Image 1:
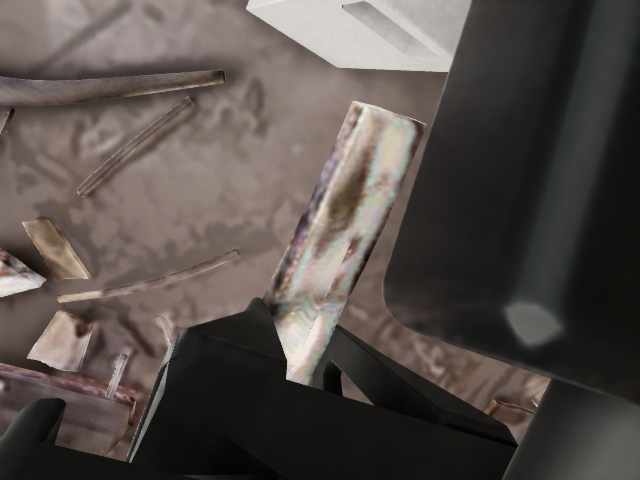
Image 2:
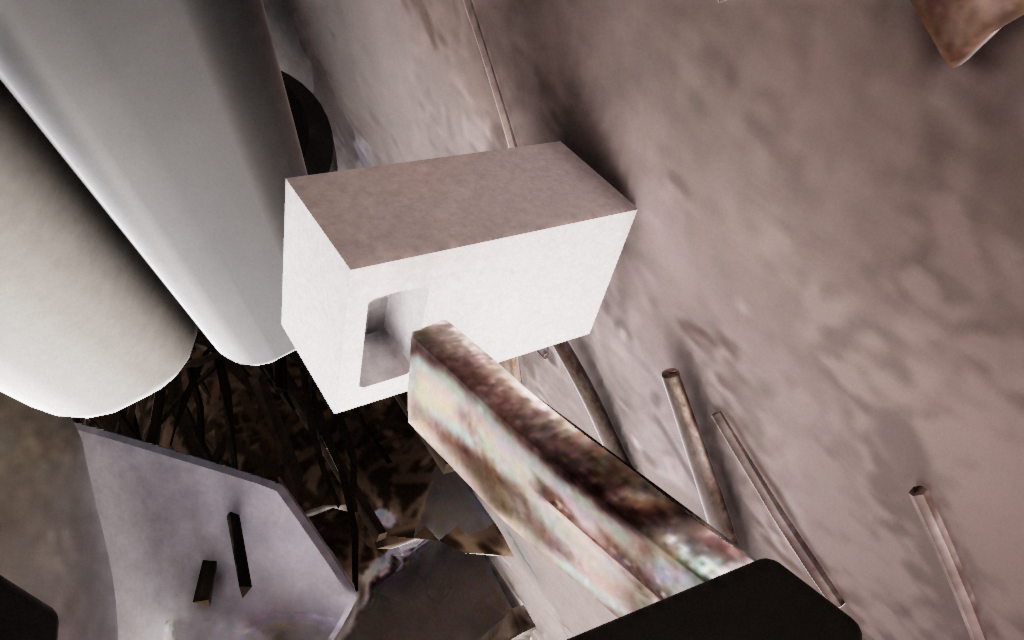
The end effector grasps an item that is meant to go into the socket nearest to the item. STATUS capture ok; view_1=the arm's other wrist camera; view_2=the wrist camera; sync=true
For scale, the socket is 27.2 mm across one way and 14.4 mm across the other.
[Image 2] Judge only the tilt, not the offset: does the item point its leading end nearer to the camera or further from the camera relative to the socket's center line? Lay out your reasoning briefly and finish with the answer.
If it were straight, the item would be seen about 55° from end-on
It's seen about 54° from end-on
Its tail end leans 55 - 54 = 1° nearer to the camera, so its leading end points further from the camera
So: Further
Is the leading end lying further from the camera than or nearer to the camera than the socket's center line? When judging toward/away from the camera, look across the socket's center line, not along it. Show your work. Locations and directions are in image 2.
Image 2: leading end at (423, 367), socket at (393, 338)
Image 1: leading end at (392, 110), socket at (389, 31)
Let g be the gap along the axis, d the offset away from image 2's camera, and s the offset to the right in image 2
s ≈ 1.5 mm
In image 2 it looks 8.1 mm out along the axis: 0.79 g + 0.61 d = 8.1
In image 1 it looks 9.8 mm across the axis (right is positive): -1.0 d = 9.8
Solving: g = 17.8 mm, d = -9.8 mm
So: Nearer
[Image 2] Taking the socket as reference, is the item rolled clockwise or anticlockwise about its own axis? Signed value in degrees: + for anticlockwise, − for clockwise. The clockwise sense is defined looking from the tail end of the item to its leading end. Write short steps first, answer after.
Across its leading end, its midline runs from (404, 375) to (441, 360)
Matched to the socket, that would run from (404, 376) to (441, 359)
So it's rolled about 1° clockwise
So: -1
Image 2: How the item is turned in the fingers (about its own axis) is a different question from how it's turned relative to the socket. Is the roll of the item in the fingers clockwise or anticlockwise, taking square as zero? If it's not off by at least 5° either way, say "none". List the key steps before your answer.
Across its leading end, its midline runs from (404, 375) to (441, 360)
Square in the fingers, that would run from (405, 381) to (440, 354)
So it's rolled about 21° clockwise
So: Clockwise
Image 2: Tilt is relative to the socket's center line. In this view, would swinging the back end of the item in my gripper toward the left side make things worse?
No
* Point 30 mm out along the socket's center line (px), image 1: (342, 135)
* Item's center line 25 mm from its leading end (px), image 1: (356, 191)
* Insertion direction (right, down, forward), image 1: [0.42, -0.90, -0.12]
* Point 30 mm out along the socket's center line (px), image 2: (462, 436)
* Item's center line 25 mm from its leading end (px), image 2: (509, 441)
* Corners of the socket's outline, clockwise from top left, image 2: (368, 298), (430, 284), (413, 372), (357, 389)
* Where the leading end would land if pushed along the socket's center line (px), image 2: (382, 310)
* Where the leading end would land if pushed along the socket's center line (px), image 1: (421, 49)
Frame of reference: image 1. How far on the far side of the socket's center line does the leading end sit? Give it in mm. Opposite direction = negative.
1.8
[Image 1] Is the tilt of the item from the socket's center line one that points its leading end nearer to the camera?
Yes
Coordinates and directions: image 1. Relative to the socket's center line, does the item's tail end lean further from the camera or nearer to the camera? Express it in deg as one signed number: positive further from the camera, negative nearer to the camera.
11
